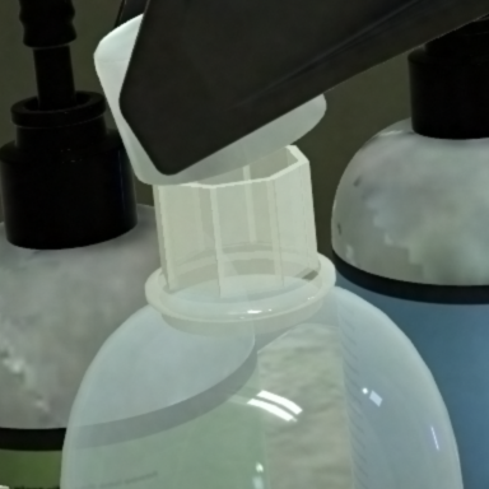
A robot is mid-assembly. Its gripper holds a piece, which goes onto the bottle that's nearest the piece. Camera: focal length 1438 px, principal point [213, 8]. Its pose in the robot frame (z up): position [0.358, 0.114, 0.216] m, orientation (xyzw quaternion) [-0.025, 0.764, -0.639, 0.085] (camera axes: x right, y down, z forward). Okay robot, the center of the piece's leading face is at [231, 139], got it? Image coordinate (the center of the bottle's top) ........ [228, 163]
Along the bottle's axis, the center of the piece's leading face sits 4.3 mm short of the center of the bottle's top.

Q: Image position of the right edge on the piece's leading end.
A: [327, 104]
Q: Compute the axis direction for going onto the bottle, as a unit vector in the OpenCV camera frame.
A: [0.10, 0.98, 0.17]
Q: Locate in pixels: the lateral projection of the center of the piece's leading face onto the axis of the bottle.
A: [225, 135]
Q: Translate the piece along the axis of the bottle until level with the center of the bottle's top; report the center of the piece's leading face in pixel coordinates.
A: [234, 168]
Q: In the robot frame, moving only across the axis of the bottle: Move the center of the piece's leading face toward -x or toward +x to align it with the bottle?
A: +x
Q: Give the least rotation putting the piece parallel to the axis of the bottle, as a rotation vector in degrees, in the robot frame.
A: [4, -14, 0]
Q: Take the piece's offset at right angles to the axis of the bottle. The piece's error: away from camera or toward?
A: Toward the camera.
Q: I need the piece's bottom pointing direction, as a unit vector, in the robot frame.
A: [-0.24, -0.08, -0.97]
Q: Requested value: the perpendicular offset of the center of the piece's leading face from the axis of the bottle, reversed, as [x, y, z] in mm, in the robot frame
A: [1.2, -2.4, 0.0]
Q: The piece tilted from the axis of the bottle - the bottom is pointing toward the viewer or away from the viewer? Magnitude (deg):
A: Away, 2.1°
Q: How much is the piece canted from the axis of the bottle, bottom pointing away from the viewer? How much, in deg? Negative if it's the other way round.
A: 2.1
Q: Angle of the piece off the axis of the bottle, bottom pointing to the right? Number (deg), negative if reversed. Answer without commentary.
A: 14.7
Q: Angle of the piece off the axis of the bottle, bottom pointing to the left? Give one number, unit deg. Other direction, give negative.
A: -14.7
